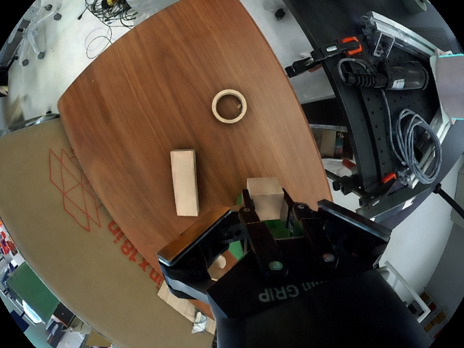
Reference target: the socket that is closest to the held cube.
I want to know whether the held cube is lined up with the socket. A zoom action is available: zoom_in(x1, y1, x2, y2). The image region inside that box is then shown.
zoom_in(190, 140, 300, 250)
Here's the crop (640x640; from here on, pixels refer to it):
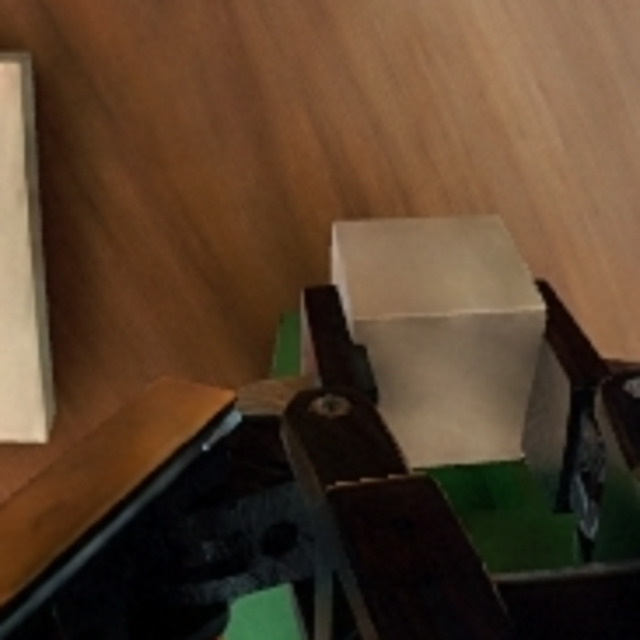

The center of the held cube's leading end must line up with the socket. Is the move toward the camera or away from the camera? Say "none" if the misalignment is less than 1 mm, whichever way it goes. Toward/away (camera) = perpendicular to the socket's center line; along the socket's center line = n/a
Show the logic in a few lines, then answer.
Leading end at (420, 410), socket at (416, 461)
Gap along the axis ≈ 14.6 mm
Pushed straight in, it lands at (415, 484)
Its miss has a component of 23.5 px toward the camera
Scale that way ≈ 2.98 px/mm
Offset = 23.5 / 2.98 = 7.9 mm
Answer: away

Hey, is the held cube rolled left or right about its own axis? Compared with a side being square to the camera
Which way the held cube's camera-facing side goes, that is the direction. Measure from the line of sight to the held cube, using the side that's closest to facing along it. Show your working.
Across its leading end, its midline runs from (336, 414) to (502, 404)
Square to the camera, that would run from (337, 402) to (504, 416)
So it's rolled about 13° right
Answer: right

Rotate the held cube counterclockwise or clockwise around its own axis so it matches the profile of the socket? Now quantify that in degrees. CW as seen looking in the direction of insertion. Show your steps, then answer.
Across its leading end, its midline runs from (336, 414) to (502, 404)
Matched to the socket, that would run from (336, 413) to (502, 405)
So it's rolled about 1° counterclockwise
Answer: clockwise, 1 deg

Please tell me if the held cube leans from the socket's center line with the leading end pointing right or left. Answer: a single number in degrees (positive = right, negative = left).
-1

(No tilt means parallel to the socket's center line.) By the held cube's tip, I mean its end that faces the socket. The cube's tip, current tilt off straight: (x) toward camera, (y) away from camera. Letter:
y

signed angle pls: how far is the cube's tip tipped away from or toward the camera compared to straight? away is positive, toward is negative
+10°
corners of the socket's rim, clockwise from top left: (318, 418), (484, 412), (528, 508), (334, 517)
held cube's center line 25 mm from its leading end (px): (431, 280)
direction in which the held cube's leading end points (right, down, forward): [0.02, 0.89, 0.45]
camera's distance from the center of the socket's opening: 18.9 cm
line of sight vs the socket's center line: 59 deg
